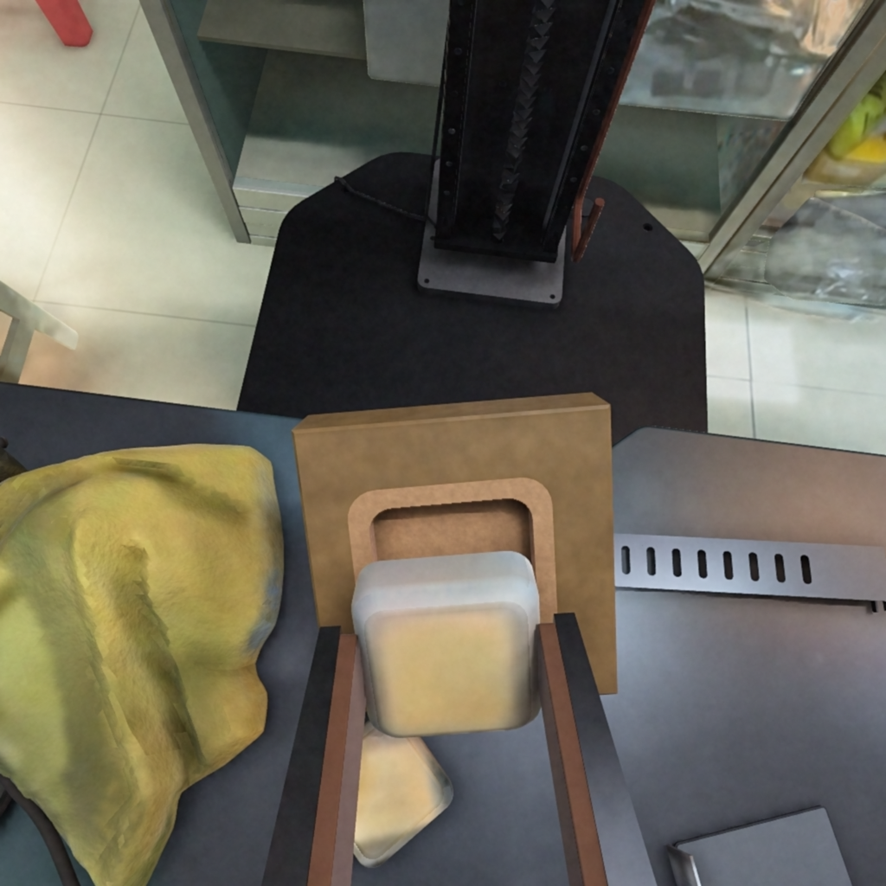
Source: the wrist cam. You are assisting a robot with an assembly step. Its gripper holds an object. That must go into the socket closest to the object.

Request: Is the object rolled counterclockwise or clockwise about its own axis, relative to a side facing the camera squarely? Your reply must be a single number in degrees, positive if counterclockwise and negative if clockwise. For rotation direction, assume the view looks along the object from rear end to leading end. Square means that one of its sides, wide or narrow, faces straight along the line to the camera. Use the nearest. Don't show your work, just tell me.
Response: 3

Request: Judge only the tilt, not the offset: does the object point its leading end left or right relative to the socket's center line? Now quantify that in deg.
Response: 0°

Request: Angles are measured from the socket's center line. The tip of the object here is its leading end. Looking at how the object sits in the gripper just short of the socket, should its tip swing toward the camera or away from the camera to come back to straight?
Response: Its tip should swing 8° away from the camera.

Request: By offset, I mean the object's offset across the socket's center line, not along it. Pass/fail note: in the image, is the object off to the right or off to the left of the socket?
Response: Off to the left

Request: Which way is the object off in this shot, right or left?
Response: It's off to the left.

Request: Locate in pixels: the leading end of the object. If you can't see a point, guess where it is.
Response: (449, 627)

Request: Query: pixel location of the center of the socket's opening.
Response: (455, 580)

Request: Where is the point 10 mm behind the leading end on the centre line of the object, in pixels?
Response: (450, 661)

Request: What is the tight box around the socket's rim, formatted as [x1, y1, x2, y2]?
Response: [366, 496, 539, 658]

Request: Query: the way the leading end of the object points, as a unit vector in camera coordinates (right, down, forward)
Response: [0.00, -0.36, 0.93]

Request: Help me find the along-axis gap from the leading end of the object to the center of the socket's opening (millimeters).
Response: 21.8 mm

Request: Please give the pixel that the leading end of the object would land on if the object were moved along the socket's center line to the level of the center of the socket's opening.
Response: (448, 580)

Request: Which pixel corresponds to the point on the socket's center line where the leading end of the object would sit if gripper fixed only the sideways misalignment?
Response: (457, 627)
